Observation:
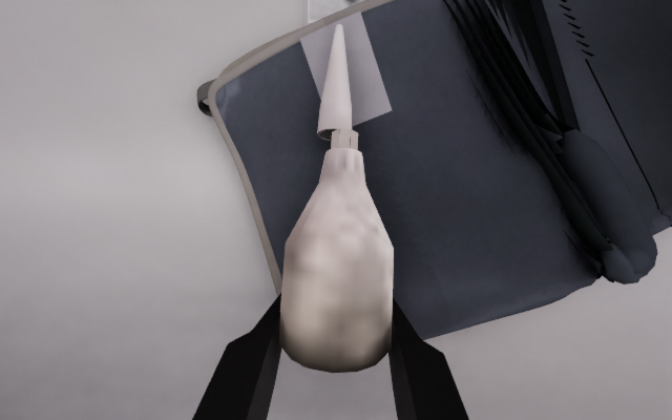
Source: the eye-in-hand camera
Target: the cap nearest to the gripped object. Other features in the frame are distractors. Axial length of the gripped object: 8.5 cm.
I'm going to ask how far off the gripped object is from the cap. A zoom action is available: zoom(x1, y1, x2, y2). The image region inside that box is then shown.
zoom(270, 90, 430, 250)
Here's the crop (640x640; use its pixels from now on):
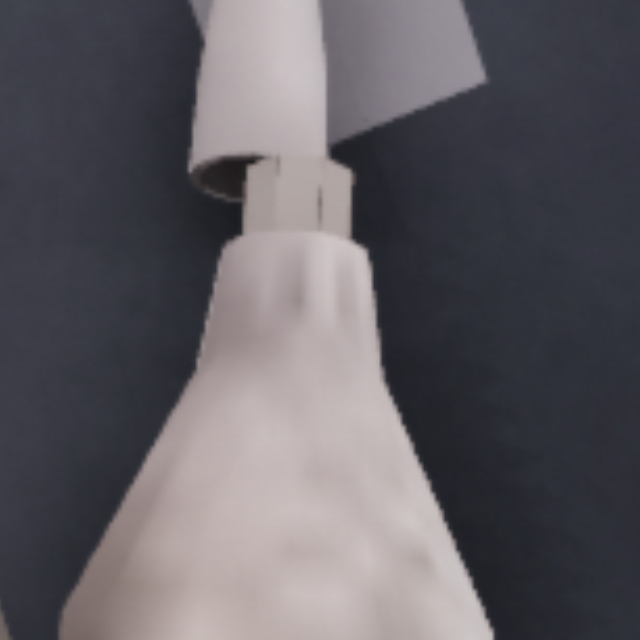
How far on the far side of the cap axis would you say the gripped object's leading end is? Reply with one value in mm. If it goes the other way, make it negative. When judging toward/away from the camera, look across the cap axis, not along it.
-5.7
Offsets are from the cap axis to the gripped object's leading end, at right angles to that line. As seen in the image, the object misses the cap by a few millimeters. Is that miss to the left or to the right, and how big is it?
To the right, 4.6 mm
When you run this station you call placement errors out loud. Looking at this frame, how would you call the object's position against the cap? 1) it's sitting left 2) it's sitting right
2
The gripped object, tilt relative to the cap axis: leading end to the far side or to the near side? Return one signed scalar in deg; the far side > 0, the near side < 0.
4
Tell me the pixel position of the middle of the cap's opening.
x=257, y=180
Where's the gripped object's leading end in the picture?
x=299, y=178
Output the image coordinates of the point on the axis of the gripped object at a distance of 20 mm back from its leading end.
x=290, y=361
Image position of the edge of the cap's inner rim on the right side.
x=316, y=183
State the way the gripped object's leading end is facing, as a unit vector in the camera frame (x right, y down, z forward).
[0.05, -0.99, 0.10]
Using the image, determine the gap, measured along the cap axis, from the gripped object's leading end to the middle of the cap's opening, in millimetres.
1.6 mm
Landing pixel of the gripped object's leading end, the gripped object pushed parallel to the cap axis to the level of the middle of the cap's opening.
x=299, y=163
